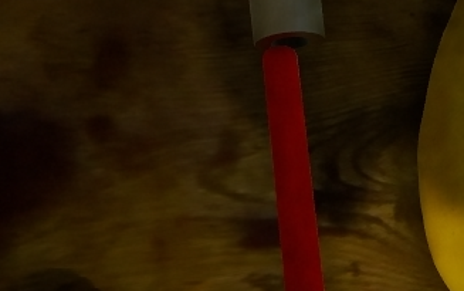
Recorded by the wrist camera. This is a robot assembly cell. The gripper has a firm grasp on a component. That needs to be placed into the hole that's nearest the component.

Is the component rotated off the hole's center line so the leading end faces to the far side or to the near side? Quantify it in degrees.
far side, 10 deg
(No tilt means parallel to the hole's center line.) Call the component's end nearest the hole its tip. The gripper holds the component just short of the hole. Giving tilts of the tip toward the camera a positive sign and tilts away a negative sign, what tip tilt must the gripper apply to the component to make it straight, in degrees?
+10°
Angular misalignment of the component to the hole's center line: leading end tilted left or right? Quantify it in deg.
0 deg
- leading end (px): (279, 50)
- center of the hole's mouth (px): (290, 43)
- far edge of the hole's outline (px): (290, 48)
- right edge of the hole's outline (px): (309, 41)
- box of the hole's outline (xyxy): [270, 36, 309, 49]
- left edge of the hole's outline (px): (270, 45)
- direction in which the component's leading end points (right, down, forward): [-0.13, -0.95, 0.27]
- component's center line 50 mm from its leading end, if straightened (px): (294, 192)
